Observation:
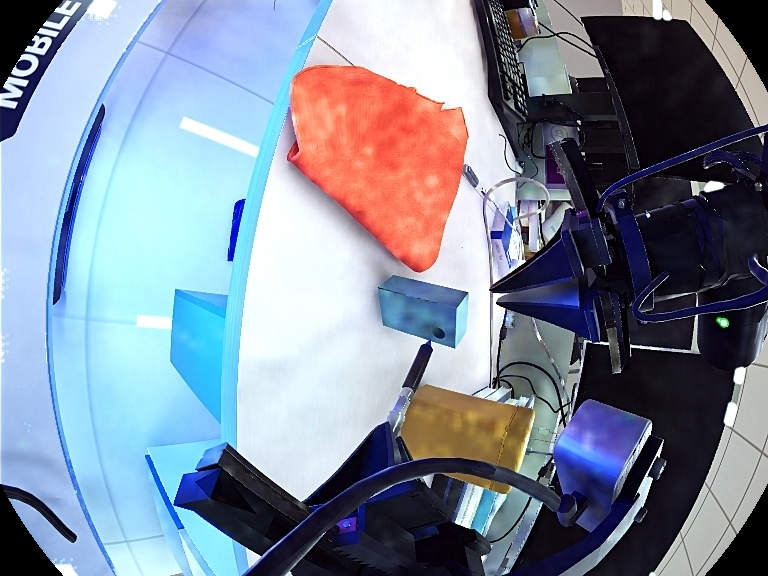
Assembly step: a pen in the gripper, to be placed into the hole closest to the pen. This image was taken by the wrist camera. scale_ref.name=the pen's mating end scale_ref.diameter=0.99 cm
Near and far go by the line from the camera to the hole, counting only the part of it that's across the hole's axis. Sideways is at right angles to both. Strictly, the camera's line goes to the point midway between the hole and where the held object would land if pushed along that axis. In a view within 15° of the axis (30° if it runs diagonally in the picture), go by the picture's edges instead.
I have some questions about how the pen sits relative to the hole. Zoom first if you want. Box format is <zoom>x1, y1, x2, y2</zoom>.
<zoom>360, 300, 460, 400</zoom>
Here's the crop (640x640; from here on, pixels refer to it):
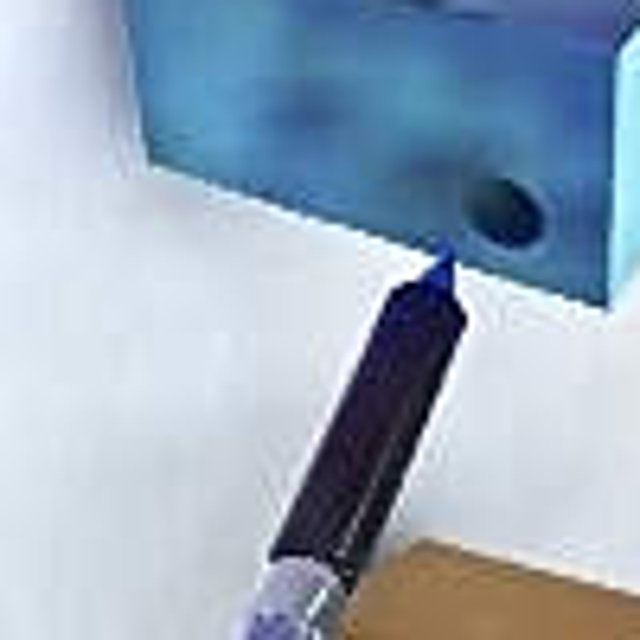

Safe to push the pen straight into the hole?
Not yet. Swing the pen's back end 11° left and 6° away from the camera, pivoting on its leading end. Move the pen 1.9 mm right and 4.9 mm toward the camera. Then push it straight in.

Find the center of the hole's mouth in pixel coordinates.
(502, 212)

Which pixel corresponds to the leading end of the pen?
(449, 254)

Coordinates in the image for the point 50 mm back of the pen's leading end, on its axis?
(315, 566)

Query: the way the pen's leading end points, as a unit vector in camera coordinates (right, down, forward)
[0.38, -0.50, 0.78]

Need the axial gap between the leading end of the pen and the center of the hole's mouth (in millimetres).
6.1 mm

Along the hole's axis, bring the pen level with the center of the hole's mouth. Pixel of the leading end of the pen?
(473, 225)

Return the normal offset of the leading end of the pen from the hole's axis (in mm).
5.3 mm
